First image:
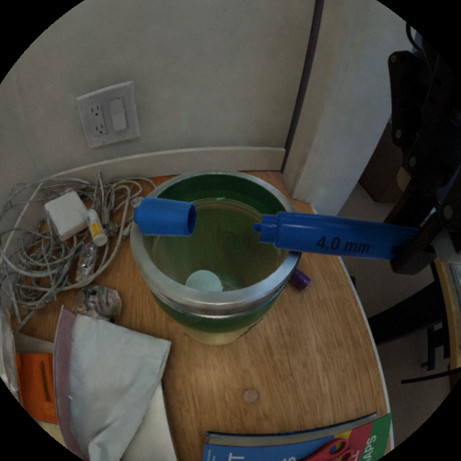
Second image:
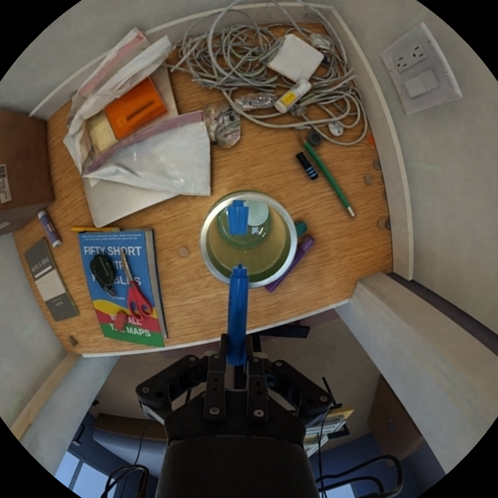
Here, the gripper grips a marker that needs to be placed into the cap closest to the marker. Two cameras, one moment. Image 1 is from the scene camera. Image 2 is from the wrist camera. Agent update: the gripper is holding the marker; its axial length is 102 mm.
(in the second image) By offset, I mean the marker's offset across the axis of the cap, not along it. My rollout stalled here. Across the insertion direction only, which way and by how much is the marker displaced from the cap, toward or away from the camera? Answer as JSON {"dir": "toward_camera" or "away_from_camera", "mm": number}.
{"dir": "away_from_camera", "mm": 3.1}
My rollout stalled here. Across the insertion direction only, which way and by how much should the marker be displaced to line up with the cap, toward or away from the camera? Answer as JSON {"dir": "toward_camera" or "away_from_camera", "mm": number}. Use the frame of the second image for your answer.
{"dir": "toward_camera", "mm": 3.1}
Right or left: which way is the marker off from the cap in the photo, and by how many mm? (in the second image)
Right, 1.7 mm
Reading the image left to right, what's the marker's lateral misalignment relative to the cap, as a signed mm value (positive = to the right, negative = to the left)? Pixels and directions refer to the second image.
+1.7 mm
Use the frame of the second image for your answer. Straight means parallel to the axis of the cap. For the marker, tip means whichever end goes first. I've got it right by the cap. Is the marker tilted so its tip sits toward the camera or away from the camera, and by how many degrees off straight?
Tip away from the camera, 3.9°
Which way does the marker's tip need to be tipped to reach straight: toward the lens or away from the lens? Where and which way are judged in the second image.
Toward the lens, by 3.9°.
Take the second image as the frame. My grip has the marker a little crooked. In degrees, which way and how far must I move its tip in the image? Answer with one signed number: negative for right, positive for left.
3.5°
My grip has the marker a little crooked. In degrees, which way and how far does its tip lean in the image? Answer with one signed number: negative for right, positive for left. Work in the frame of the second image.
-3.5°
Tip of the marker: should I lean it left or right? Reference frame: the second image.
Left.
